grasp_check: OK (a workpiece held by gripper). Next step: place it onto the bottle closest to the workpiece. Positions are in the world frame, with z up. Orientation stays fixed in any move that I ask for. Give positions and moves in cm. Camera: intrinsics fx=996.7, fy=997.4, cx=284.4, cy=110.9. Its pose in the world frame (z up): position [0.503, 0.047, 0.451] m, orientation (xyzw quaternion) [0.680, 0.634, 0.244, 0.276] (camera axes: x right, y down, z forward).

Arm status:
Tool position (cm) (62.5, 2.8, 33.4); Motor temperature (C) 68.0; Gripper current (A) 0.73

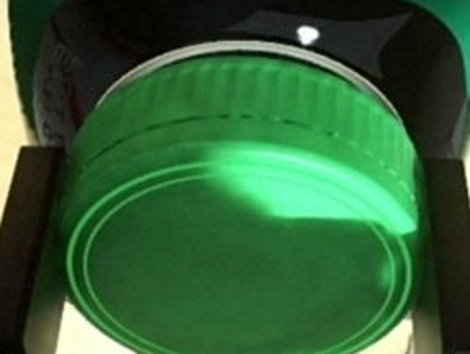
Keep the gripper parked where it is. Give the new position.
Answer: (62.5, 2.8, 33.4)
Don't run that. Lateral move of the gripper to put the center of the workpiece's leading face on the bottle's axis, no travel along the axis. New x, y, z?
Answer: (62.4, 2.8, 33.4)
